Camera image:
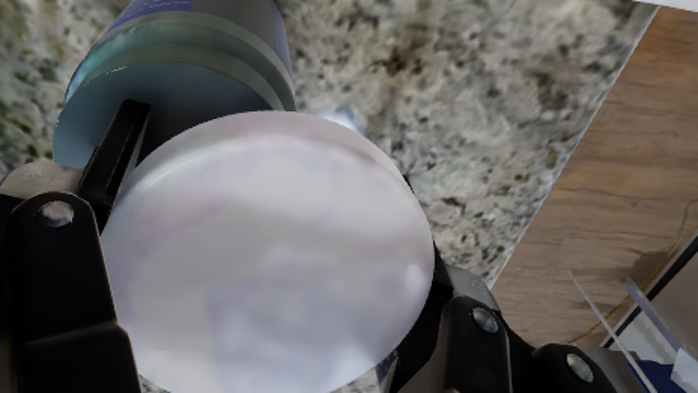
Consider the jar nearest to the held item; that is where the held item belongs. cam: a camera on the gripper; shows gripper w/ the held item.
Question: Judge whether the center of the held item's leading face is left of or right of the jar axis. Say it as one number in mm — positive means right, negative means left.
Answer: 23.2
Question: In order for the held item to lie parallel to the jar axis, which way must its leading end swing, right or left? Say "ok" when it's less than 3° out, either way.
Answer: ok
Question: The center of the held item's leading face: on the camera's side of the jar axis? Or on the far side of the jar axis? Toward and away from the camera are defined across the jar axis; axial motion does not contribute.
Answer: Far side
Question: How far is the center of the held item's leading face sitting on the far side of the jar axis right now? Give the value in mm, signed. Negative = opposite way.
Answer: 1.6
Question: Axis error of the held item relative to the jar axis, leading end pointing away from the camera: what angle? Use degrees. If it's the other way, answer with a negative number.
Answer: 10
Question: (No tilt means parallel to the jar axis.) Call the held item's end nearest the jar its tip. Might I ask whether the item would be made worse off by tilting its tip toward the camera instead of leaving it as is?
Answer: No
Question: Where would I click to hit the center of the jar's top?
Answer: (174, 166)
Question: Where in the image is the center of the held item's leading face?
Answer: (265, 250)
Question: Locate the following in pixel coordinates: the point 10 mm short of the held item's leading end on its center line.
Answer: (268, 285)
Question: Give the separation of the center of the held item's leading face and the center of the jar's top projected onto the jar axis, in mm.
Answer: 22.5
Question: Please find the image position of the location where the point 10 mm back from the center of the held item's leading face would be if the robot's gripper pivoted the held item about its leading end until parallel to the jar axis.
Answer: (265, 291)
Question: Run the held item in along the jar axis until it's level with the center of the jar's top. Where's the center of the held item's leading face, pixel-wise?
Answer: (264, 180)
